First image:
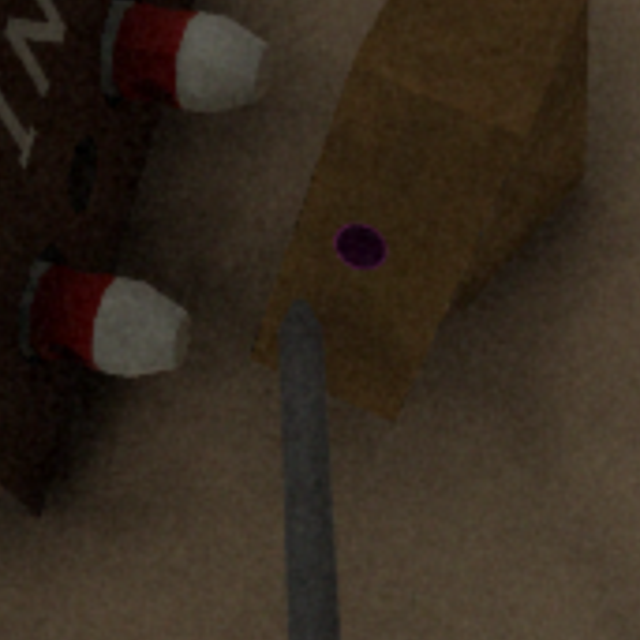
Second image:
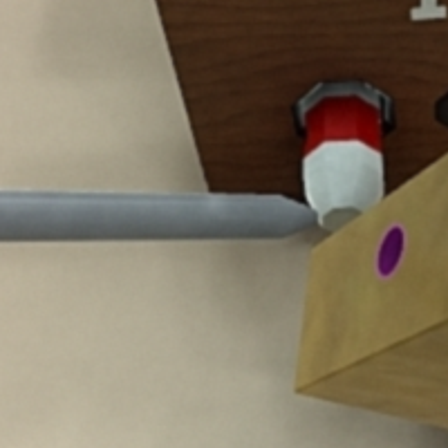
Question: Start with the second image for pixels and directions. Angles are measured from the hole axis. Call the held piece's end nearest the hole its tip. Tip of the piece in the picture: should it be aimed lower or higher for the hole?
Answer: lower

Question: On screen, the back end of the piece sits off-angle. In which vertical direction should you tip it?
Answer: Up

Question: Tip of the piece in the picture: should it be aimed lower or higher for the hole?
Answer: lower

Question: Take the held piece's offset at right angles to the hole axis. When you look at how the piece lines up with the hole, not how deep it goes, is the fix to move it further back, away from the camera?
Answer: No

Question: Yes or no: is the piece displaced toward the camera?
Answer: No

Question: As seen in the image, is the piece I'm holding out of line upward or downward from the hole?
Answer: upward

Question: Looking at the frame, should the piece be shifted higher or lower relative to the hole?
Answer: Lower

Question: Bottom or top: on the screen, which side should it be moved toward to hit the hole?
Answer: bottom

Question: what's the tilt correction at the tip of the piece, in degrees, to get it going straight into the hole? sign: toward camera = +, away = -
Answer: +14°

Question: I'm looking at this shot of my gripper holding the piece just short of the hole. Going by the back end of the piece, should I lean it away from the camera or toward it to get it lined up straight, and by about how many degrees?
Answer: Away from the camera, 14°

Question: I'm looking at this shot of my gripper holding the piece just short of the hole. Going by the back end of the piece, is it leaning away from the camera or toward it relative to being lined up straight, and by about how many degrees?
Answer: Toward the camera, 14°
